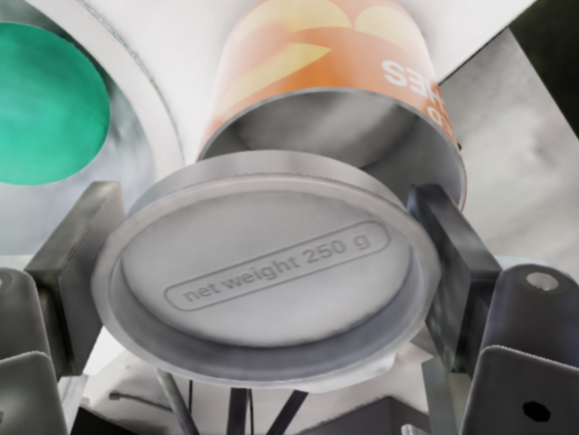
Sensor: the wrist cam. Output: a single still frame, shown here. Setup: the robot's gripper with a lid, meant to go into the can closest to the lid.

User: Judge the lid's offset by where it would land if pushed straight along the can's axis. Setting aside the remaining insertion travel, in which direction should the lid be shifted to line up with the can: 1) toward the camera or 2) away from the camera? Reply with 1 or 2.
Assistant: 2

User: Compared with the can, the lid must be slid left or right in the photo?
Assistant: Right

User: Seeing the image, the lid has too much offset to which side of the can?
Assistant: The left

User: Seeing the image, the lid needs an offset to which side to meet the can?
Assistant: The right

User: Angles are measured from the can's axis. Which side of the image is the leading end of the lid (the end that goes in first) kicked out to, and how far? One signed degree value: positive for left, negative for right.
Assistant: 5°
